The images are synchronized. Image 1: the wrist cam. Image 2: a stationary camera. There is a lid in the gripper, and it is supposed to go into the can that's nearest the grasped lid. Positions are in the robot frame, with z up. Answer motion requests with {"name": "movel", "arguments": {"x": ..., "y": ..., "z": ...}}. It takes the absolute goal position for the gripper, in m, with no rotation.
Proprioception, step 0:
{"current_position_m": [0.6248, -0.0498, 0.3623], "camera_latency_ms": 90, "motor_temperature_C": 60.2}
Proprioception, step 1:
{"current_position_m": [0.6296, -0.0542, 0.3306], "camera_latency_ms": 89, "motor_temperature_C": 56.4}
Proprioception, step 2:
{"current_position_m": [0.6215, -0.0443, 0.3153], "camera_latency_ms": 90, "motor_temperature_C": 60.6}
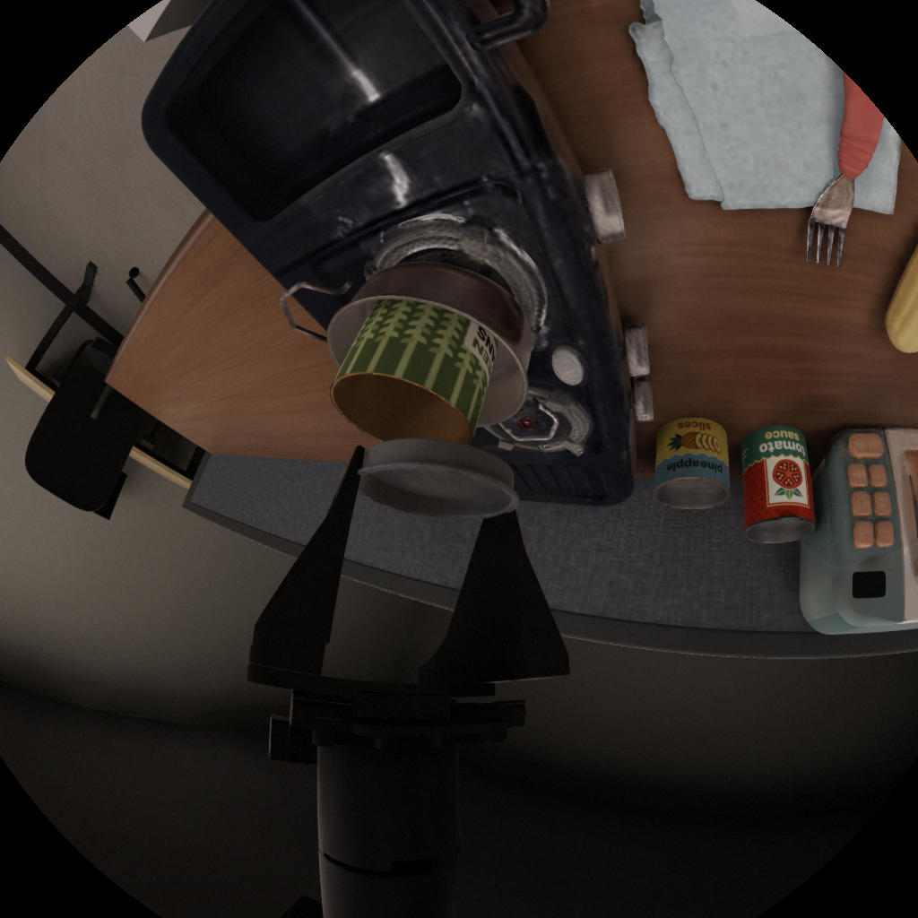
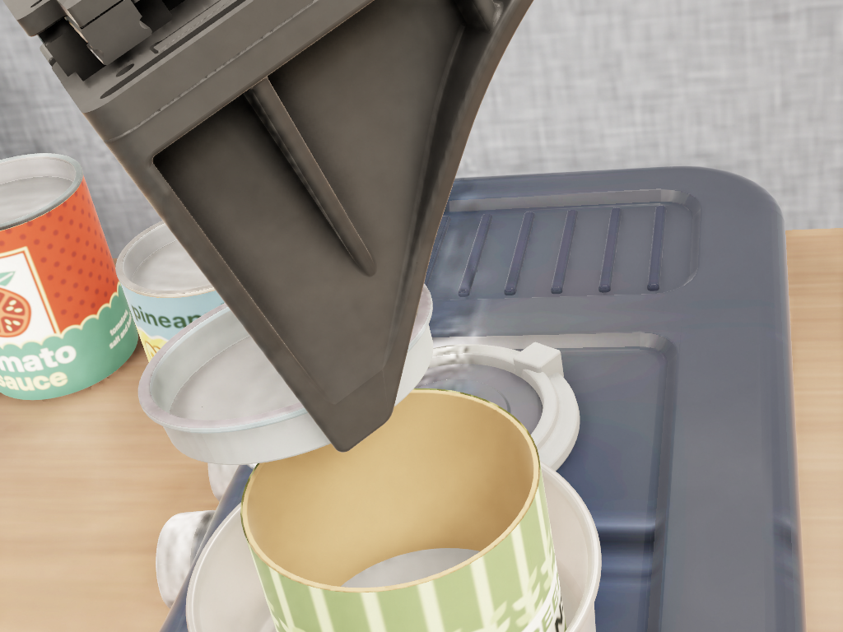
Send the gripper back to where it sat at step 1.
{"name": "movel", "arguments": {"x": 0.6296, "y": -0.0542, "z": 0.3306}}
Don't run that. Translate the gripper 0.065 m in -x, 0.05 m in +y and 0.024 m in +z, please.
{"name": "movel", "arguments": {"x": 0.5565, "y": 0.0057, "z": 0.3393}}
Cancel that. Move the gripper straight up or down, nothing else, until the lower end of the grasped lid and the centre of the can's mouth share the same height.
{"name": "movel", "arguments": {"x": 0.6215, "y": -0.0443, "z": 0.2978}}
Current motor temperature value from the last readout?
60.6 C
